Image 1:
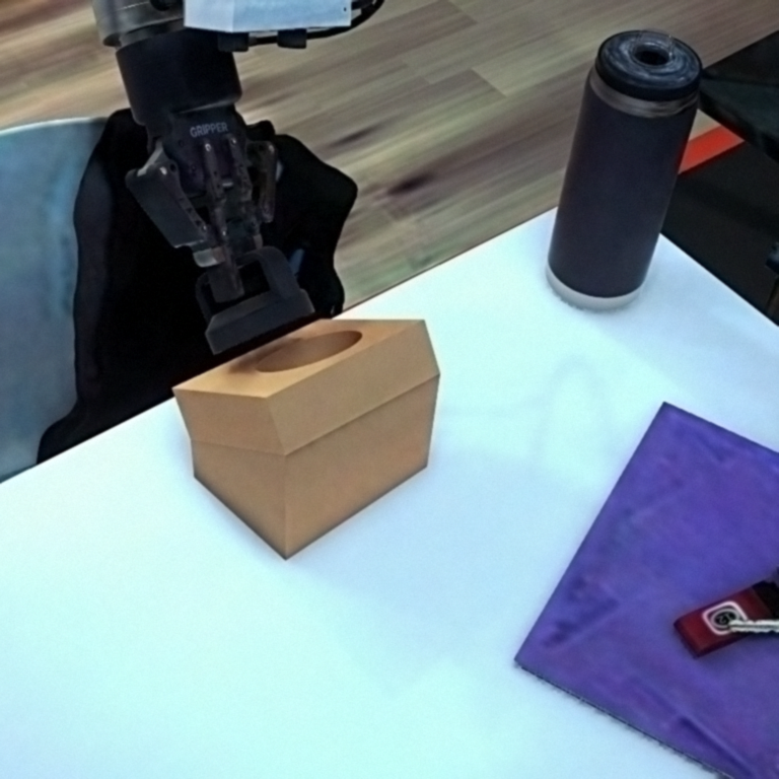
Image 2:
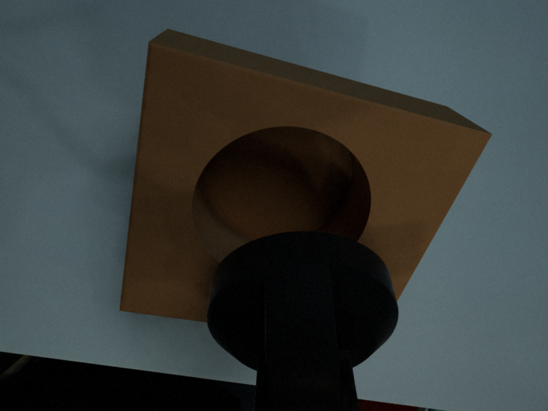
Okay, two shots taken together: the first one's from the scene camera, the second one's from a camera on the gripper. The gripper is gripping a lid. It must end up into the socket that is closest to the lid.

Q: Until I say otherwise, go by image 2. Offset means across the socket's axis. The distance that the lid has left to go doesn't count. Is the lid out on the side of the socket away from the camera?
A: Yes
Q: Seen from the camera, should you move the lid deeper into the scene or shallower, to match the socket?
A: Shallower
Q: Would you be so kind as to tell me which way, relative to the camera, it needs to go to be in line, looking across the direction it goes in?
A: Toward the camera
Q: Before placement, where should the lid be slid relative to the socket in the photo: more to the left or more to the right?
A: It should be slid more to the left.
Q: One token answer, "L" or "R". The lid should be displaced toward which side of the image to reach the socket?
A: L
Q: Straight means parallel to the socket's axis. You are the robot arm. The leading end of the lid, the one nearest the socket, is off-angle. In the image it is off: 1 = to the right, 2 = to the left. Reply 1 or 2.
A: 1
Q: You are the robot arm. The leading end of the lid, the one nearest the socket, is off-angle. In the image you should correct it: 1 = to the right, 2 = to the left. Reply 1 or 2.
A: 2
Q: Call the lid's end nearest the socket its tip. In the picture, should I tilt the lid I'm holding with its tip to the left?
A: Yes
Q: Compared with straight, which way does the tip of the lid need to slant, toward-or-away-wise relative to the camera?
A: Away from the camera
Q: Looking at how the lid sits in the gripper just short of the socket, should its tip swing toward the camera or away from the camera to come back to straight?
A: Its tip should swing 10.9° away from the camera.
